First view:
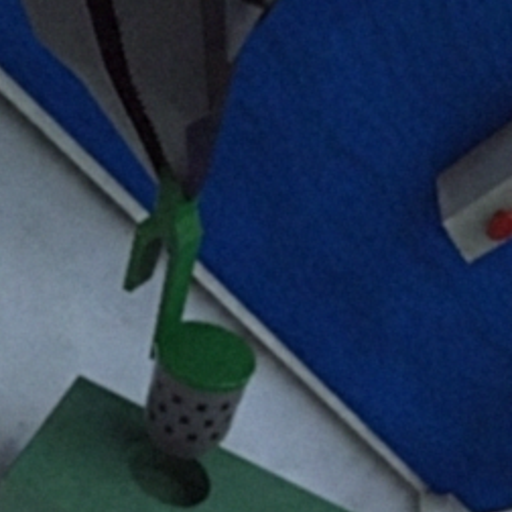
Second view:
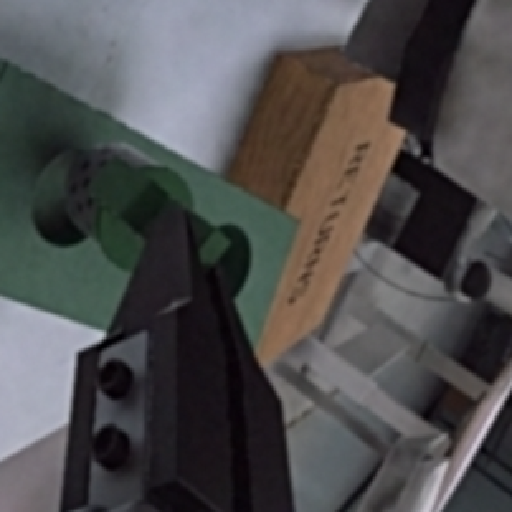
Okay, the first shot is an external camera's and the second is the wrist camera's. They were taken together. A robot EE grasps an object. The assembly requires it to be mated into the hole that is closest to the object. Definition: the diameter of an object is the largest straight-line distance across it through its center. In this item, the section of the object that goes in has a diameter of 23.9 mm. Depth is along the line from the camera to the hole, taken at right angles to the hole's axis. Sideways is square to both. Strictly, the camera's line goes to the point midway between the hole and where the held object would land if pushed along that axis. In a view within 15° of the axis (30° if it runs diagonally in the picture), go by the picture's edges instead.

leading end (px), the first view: (182, 432)
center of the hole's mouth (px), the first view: (169, 472)
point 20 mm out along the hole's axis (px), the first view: (199, 419)
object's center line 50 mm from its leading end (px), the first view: (233, 259)
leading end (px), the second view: (100, 182)
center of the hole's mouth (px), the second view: (72, 198)
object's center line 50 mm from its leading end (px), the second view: (197, 258)
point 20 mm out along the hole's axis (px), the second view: (118, 219)
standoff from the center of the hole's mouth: 9.8 mm
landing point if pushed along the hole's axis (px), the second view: (78, 173)
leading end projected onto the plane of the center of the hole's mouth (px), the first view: (169, 456)

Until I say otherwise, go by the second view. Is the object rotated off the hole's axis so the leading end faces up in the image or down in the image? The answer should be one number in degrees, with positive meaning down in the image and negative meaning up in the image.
-8

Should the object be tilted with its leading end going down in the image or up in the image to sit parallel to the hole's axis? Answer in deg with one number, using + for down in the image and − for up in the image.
8

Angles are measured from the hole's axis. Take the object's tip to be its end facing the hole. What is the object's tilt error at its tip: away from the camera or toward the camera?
The tip is off by 11° away from the camera.

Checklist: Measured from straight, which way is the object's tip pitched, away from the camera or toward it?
The tip is pitched 11° away from the camera.

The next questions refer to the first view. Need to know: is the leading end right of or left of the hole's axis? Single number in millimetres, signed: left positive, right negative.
2.3

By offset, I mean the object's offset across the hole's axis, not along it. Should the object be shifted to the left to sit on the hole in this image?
No
